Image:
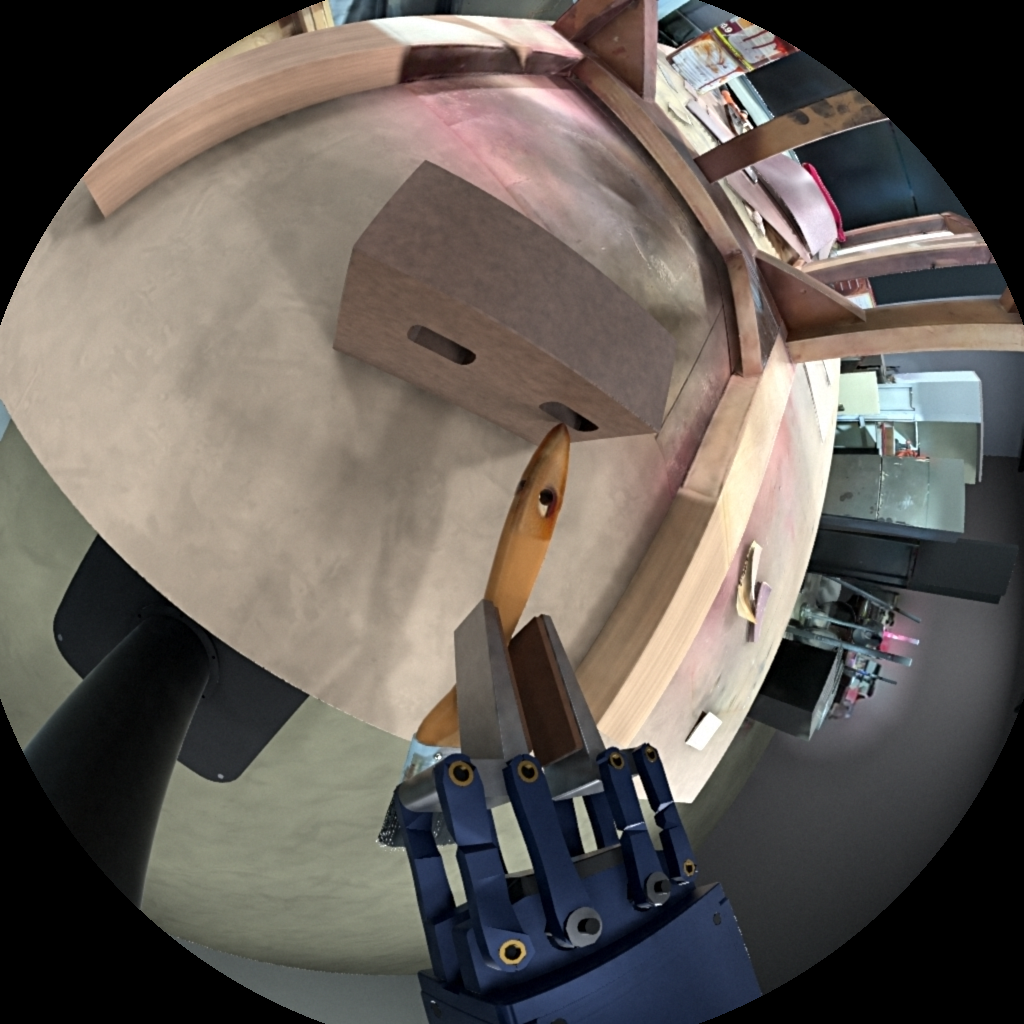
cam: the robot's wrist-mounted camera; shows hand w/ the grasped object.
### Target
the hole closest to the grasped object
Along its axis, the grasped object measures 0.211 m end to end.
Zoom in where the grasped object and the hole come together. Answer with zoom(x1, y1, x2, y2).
zoom(480, 330, 720, 570)
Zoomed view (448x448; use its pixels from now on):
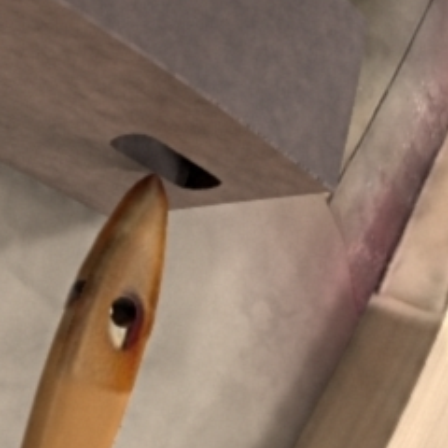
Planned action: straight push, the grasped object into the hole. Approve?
No. Shift the grasped object 7 mm nearer to the camera. Then slide it straight in.
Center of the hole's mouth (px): (166, 163)
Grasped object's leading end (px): (154, 175)
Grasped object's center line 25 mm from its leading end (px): (120, 280)
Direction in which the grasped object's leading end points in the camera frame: [0.32, -0.94, 0.10]
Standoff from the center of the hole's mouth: 1 mm
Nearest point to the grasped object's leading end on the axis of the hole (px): (165, 166)
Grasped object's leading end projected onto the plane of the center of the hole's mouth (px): (155, 172)
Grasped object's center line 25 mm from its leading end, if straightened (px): (120, 280)
